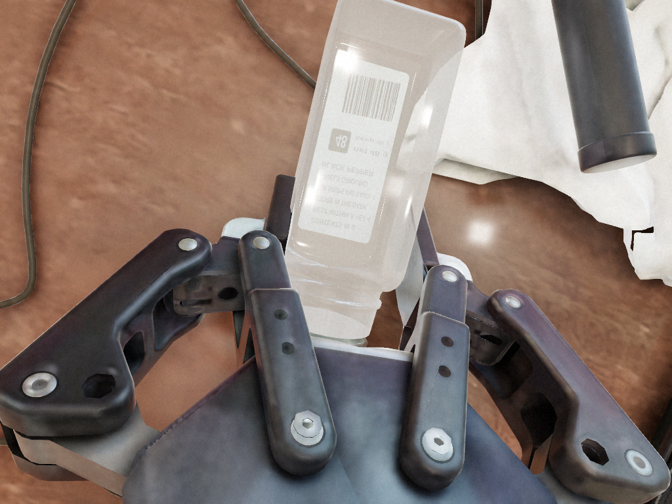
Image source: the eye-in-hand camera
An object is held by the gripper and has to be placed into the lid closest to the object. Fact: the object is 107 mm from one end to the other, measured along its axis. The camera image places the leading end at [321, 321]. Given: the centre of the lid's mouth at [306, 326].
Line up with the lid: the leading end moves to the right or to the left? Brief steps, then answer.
Leading end at [321, 321], lid at [306, 326]
Gap along the axis ≈ 2.5 mm
Pushed straight in, it lands at [320, 328]
Its miss has a component of 13.3 px to the right
Scale that way ≈ 2.75 px/mm
Offset = 13.3 / 2.75 = 4.8 mm
So: Left
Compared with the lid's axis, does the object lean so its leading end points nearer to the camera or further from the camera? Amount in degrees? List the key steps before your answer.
If it were straight, the object would be seen about 82° from end-on
It's seen about 76° from end-on
Its tail end leans 82 - 76 = 6° nearer to the camera, so its leading end points further from the camera
So: Further, 6°
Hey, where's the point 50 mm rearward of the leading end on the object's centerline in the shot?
[354, 187]
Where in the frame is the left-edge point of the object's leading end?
[273, 309]
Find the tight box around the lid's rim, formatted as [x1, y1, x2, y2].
[249, 310, 363, 343]
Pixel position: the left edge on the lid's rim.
[249, 312]
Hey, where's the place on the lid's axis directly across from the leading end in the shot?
[308, 319]
